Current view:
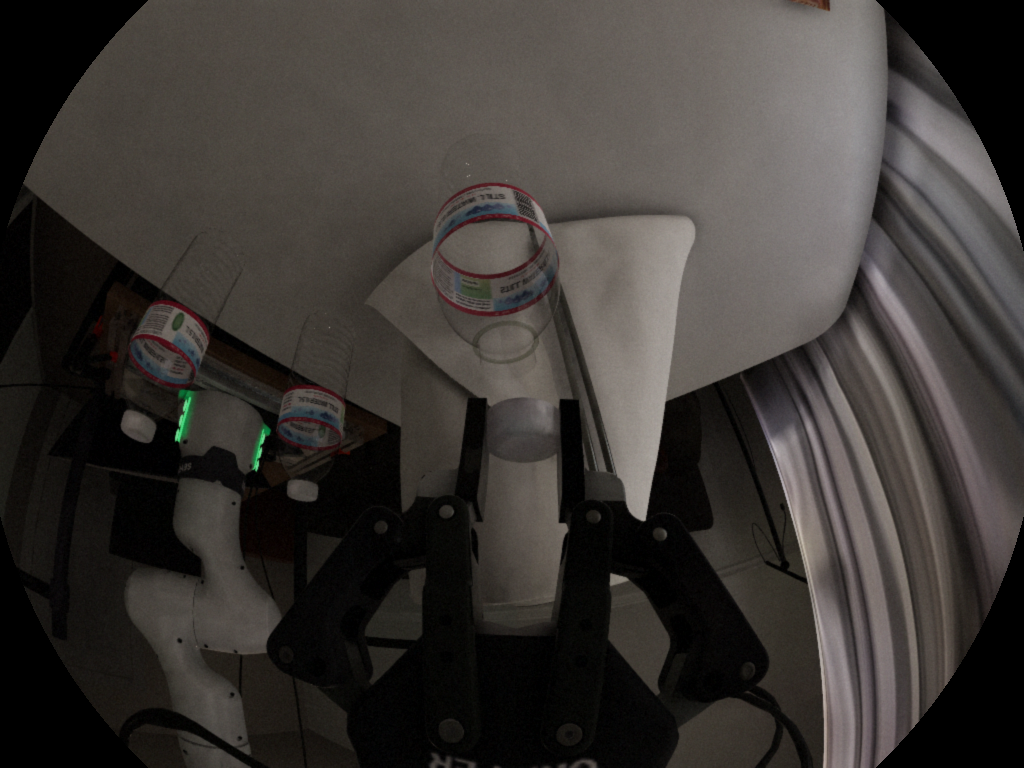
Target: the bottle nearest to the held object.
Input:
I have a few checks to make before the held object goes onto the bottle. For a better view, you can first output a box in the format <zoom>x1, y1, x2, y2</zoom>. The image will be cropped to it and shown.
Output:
<zoom>440, 320, 590, 470</zoom>
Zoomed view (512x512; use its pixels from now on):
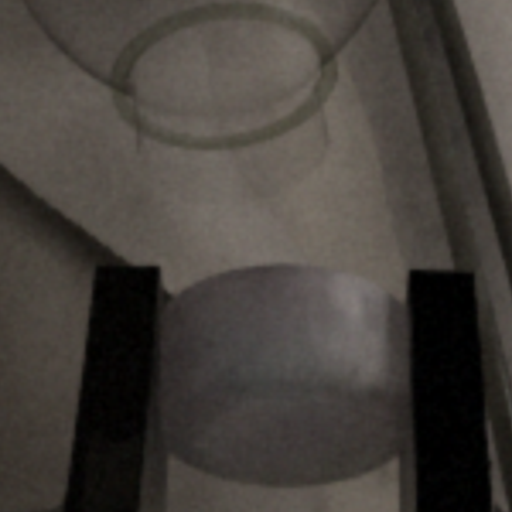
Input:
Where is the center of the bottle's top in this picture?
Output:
(234, 152)
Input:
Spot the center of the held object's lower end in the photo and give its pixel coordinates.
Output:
(285, 338)
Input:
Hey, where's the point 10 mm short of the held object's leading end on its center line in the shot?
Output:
(284, 420)
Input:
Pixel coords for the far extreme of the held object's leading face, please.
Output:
(291, 402)
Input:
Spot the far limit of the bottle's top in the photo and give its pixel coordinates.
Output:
(242, 204)
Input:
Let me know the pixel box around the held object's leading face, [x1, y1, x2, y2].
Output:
[152, 261, 417, 401]
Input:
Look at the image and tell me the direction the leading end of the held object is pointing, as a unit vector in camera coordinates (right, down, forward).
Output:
[0.03, -0.80, 0.61]
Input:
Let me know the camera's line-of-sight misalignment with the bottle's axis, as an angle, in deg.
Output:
55°
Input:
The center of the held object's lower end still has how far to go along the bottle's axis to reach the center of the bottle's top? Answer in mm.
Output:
24.5 mm
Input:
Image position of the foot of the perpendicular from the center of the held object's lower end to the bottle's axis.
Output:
(260, 338)
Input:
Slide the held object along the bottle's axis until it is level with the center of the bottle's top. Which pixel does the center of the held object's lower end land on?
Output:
(257, 152)
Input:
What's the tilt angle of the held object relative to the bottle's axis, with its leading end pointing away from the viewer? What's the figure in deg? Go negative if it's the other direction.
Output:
6
